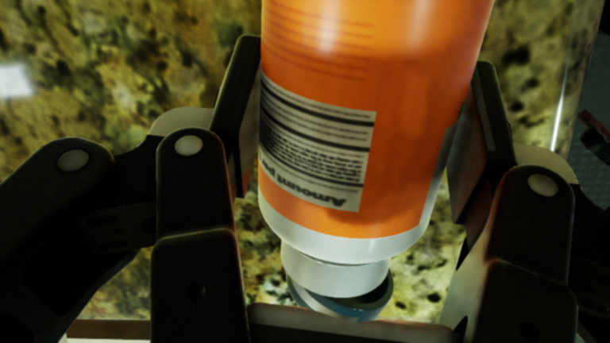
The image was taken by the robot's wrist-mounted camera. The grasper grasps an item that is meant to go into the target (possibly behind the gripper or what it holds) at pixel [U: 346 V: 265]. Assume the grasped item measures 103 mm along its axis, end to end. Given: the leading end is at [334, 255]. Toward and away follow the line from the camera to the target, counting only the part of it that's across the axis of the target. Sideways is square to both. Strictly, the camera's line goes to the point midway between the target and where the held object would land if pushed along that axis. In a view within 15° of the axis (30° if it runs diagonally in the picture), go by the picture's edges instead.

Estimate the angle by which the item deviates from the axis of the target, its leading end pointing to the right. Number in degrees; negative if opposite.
15
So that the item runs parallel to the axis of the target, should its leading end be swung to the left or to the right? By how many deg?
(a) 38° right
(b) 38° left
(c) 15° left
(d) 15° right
c
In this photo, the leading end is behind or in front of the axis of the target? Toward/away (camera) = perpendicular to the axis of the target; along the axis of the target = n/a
in front
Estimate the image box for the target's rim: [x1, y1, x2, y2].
[303, 231, 388, 303]
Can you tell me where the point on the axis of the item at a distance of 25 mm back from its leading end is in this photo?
[344, 191]
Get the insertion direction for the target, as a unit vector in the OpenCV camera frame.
[-0.35, 0.78, 0.52]
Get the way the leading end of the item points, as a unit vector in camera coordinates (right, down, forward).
[-0.08, 0.84, 0.54]
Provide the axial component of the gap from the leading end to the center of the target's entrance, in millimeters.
18
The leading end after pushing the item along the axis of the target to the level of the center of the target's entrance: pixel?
[314, 291]
